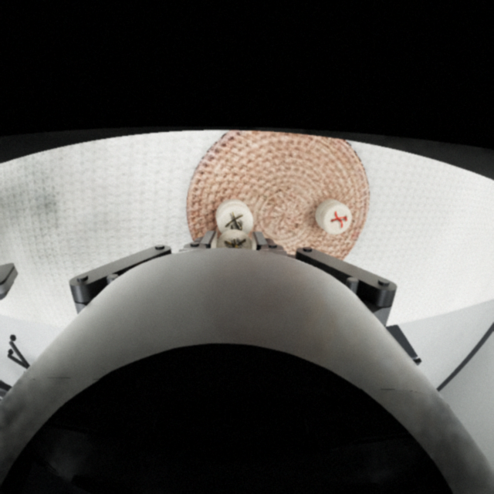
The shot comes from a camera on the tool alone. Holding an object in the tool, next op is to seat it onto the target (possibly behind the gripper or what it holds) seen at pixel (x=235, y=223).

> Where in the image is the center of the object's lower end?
(234, 246)
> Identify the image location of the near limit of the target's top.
(233, 207)
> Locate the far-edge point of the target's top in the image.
(237, 239)
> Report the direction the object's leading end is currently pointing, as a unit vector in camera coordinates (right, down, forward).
[-0.04, -0.29, 0.96]
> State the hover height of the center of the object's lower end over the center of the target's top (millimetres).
4
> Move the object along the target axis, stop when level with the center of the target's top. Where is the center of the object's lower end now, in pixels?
(233, 243)
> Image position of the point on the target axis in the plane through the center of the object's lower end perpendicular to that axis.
(235, 226)
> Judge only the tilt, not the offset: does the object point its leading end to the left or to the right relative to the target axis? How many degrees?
2° right
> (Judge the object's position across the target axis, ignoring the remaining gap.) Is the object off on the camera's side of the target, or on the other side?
the other side
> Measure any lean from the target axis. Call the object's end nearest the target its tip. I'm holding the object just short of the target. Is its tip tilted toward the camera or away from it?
Away from the camera.
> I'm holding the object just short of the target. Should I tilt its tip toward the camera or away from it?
Toward the camera.
